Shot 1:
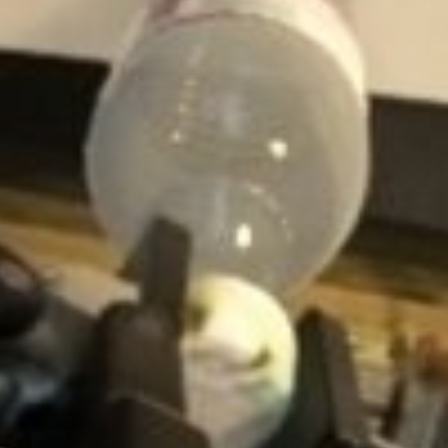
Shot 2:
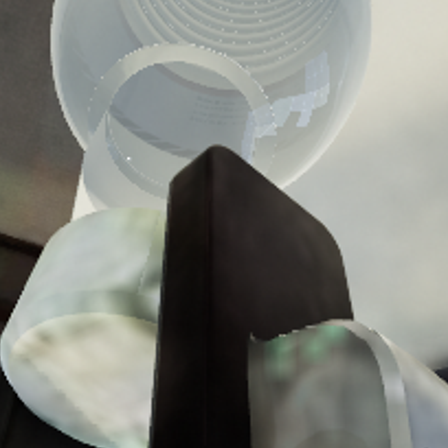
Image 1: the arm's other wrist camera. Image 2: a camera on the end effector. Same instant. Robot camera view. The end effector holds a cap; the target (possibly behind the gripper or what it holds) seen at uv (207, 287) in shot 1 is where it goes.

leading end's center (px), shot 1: (212, 344)
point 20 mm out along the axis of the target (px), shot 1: (196, 357)
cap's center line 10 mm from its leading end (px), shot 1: (206, 383)
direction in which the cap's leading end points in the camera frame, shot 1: [0.13, -0.36, 0.92]
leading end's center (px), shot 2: (147, 297)
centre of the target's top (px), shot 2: (164, 186)
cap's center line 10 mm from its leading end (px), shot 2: (130, 362)
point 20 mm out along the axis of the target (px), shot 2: (133, 284)
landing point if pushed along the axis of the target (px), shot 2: (174, 204)
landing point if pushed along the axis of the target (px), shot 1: (221, 279)
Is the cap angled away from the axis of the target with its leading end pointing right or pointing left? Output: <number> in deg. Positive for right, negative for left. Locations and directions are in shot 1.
1
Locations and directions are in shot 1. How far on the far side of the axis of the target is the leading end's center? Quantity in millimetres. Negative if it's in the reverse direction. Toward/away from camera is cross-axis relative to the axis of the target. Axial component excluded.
-2.3
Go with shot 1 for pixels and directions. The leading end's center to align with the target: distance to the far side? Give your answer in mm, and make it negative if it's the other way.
2.3
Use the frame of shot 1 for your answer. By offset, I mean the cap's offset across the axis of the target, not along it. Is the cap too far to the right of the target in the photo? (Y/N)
Y
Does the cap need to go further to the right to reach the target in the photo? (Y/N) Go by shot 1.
N
